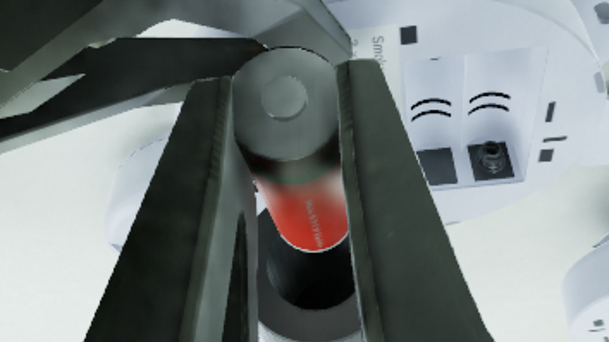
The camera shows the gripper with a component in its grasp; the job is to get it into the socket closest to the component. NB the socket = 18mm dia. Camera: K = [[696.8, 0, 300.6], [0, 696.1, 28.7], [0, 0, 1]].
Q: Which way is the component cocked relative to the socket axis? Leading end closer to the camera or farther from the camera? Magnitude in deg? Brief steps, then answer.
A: Leading end at [314, 211]
50 mm back along its center line: [283, 96]
If it were straight, that would be at [267, 13]
The difference has a component of 76.2 px closer to the camera
At about 6.45 px/mm, that's 76.2 / 6.45 = 11.8 mm
Its back end leans asin(11.8 / 50) = 14° that way, so its leading end points farther from the camera
=> Farther, 14°
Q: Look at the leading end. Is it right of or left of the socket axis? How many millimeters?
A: Right, 1.6 mm
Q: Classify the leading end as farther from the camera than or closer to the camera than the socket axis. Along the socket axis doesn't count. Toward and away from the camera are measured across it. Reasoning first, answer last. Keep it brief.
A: Leading end at [314, 211], socket at [316, 258]
Gap along the axis ≈ 8.4 mm
Pushed straight in, it lands at [319, 233]
Its miss has a component of 24.0 px farther from the camera
Scale that way ≈ 5.22 px/mm
Offset = 24.0 / 5.22 = 4.6 mm
=> Farther
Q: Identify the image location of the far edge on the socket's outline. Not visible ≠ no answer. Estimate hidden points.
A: [305, 214]
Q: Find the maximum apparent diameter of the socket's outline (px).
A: 102 px
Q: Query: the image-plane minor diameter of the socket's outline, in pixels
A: 96 px
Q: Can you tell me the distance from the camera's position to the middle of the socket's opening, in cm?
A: 13.1 cm
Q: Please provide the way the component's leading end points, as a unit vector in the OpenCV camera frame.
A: [0.08, 0.48, 0.87]
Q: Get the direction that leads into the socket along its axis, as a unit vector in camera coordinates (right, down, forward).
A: [0.13, 0.67, 0.73]
